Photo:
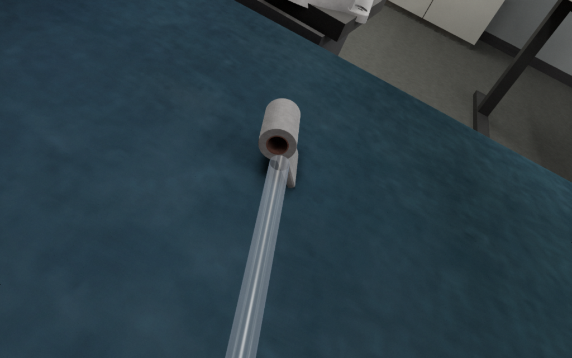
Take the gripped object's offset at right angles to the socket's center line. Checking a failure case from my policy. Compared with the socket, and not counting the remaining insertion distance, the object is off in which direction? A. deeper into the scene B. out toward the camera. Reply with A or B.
B
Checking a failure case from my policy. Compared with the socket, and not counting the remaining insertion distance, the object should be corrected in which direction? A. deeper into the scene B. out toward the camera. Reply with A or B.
A
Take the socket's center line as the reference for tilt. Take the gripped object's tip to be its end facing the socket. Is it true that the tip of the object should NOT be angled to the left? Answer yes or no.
no
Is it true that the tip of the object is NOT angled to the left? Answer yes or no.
yes
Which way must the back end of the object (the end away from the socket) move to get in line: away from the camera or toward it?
Toward it
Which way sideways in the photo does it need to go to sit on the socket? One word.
left
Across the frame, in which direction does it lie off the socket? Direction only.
right
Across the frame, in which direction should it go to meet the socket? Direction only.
left
